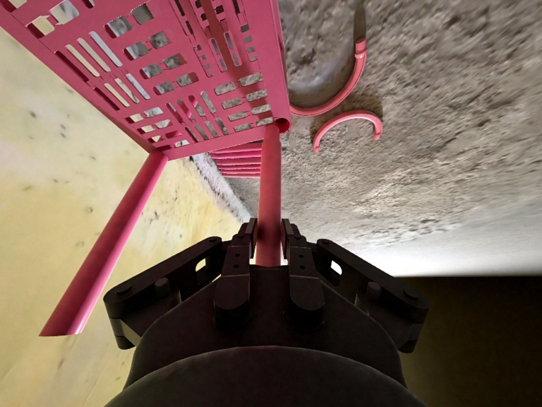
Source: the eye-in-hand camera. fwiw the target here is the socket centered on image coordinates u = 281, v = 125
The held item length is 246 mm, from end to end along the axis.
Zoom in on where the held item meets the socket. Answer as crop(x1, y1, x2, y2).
crop(220, 100, 320, 200)
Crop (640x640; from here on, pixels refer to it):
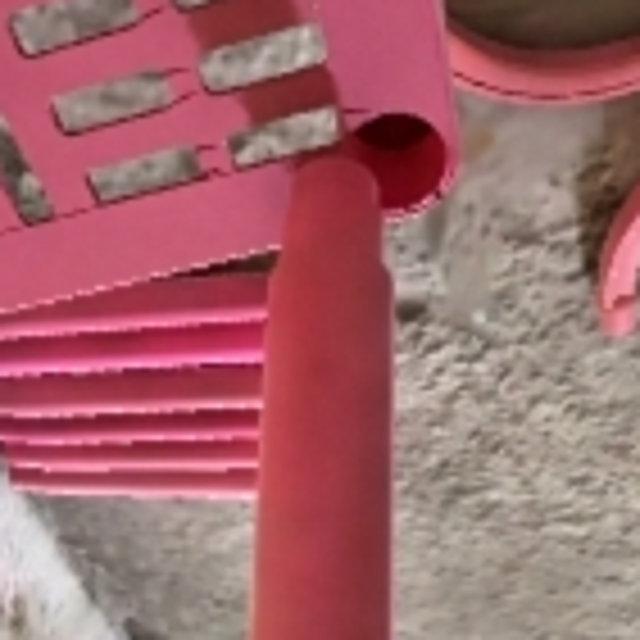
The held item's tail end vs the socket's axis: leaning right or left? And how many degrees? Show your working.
Leading end at (334, 192)
50 mm back along its center line: (328, 400)
If it were straight, that would be at (331, 363)
The difference has a component of 4.9 px left
At about 5.49 px/mm, that's 4.9 / 5.49 = 0.9 mm
Its tail end leans asin(0.9 / 50) = 1° that way, so its leading end points right
=> left, 1 deg
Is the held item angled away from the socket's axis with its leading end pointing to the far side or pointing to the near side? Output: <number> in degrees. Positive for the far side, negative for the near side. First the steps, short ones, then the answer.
Leading end at (334, 192)
50 mm back along its center line: (328, 400)
If it were straight, that would be at (331, 363)
The difference has a component of 41.2 px to the far side
At about 4.18 px/mm, that's 41.2 / 4.18 = 9.9 mm
Its tail end leans asin(9.9 / 50) = 11° that way, so its leading end points to the near side
=> -11
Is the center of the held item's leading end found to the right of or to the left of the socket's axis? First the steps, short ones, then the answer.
Leading end at (334, 192), socket at (394, 163)
Gap along the axis ≈ 5.0 mm
Pushed straight in, it lands at (334, 177)
Its miss has a component of 60.3 px left
Scale that way ≈ 4.89 px/mm
Offset = 60.3 / 4.89 = 12.3 mm
=> left
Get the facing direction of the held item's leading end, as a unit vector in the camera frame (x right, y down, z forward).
[0.03, -0.94, 0.35]
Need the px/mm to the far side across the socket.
4.6
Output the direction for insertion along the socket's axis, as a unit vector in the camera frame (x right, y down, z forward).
[0.02, -0.85, 0.53]
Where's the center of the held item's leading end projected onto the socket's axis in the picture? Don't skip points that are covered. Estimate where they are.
(395, 177)
